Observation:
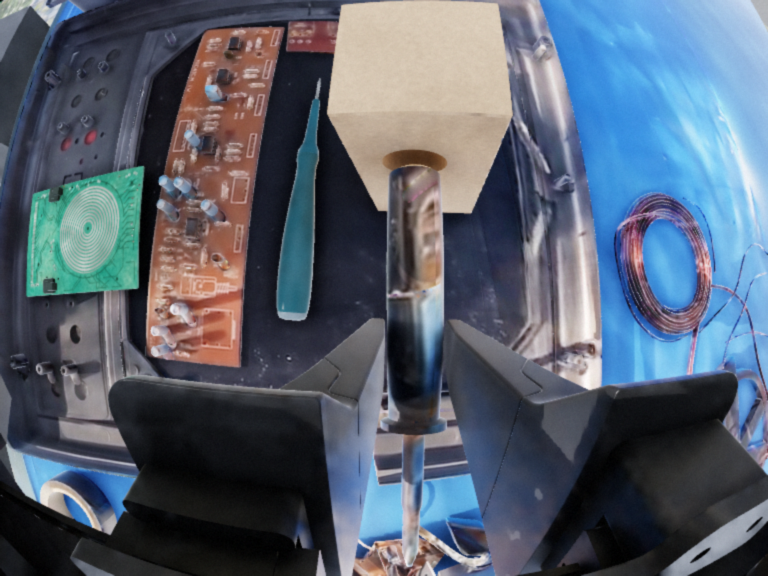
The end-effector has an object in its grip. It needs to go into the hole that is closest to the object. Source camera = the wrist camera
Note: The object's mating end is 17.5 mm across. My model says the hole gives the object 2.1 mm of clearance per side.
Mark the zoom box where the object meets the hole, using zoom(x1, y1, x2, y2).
zoom(280, 70, 530, 320)
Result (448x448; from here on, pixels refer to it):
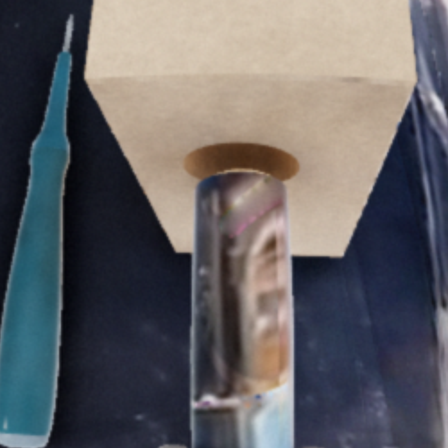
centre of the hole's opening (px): [241, 166]
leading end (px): [240, 185]
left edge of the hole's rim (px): [182, 165]
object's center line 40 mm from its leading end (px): [242, 401]
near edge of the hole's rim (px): [241, 142]
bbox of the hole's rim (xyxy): [182, 142, 299, 186]
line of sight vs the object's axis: 63 degrees
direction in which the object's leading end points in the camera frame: [0.01, -0.99, 0.16]
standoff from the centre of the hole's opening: 3.6 mm
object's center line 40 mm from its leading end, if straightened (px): [234, 403]
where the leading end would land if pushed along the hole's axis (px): [241, 167]
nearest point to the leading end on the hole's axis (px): [240, 184]
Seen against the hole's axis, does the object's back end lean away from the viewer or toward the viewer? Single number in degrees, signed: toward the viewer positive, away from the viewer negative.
6
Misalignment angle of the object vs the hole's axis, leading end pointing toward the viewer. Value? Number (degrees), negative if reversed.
-6
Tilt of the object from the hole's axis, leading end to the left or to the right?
left
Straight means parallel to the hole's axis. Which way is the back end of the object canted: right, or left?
It's canted right.
